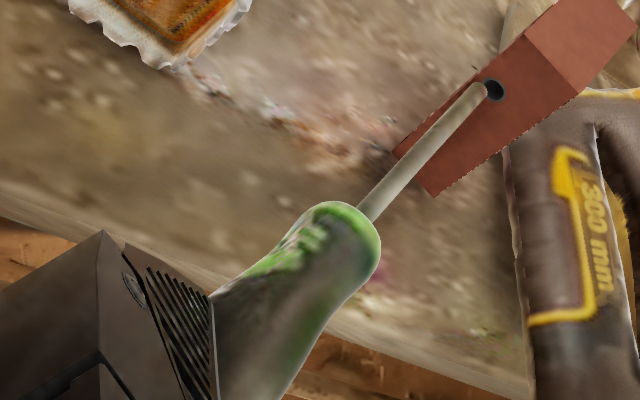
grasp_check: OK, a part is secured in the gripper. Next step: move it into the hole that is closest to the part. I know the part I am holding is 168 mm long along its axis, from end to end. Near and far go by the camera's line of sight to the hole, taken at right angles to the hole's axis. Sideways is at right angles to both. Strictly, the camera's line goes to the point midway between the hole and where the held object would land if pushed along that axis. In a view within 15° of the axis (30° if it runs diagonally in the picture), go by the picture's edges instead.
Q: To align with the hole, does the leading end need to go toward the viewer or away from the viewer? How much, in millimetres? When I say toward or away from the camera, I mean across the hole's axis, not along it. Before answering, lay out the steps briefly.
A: Leading end at [480, 89], hole at [493, 89]
Gap along the axis ≈ 1.7 mm
Pushed straight in, it lands at [482, 86]
Its miss has a component of 5.1 px away from the viewer
Scale that way ≈ 2.63 px/mm
Offset = 5.1 / 2.63 = 1.9 mm
Answer: toward, 1.9 mm
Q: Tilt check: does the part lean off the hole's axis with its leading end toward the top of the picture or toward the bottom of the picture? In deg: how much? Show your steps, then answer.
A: Leading end at [480, 89]
50 mm back along its center line: [389, 180]
If it were straight, that would be at [386, 179]
The difference has a component of 2.8 px toward the bottom of the picture
At about 3.85 px/mm, that's 2.8 / 3.85 = 0.7 mm
Its back end leans asin(0.7 / 50) = 1° that way, so its leading end points toward the top of the picture
Answer: up, 1°
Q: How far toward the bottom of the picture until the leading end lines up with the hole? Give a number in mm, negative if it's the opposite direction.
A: 3.0
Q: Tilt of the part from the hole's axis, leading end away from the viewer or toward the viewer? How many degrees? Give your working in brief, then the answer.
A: If it were straight, the part would be seen about 41° from end-on
It's seen about 40° from end-on
Its back end leans 41 - 40 = 1° toward the viewer, so its leading end points away from the viewer
Answer: away, 1°
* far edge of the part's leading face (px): [474, 94]
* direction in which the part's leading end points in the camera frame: [0.60, -0.56, 0.58]
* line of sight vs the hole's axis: 40°
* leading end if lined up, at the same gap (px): [490, 92]
